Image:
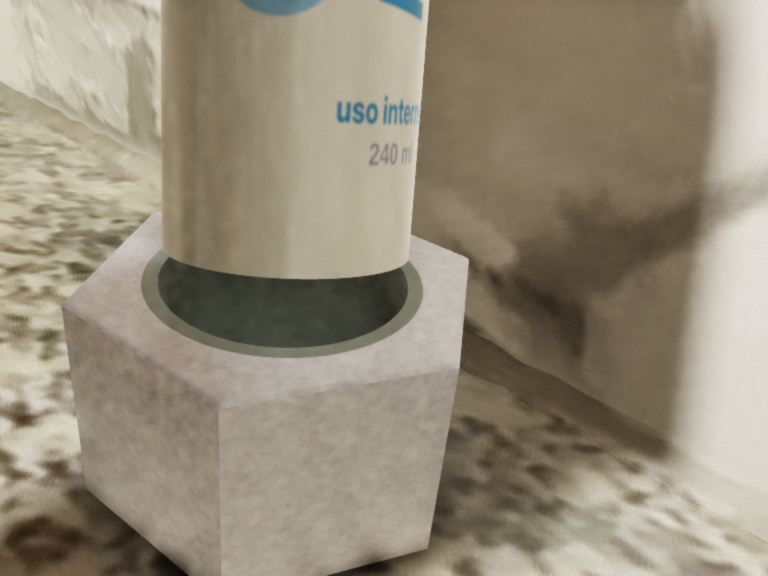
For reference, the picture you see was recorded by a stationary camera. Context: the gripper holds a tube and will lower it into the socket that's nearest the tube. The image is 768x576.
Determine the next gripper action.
Tilt the tube's back end 15° towards the camera, pivoting on its leading end. Then guide it straight in.
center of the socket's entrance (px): [285, 277]
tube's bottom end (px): [287, 248]
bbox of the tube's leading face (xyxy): [161, 226, 408, 279]
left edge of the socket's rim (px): [159, 272]
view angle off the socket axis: 60°
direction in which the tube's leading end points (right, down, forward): [-0.07, 0.96, 0.25]
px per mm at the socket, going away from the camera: 2.5
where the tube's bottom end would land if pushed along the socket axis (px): [286, 277]
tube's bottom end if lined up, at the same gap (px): [286, 248]
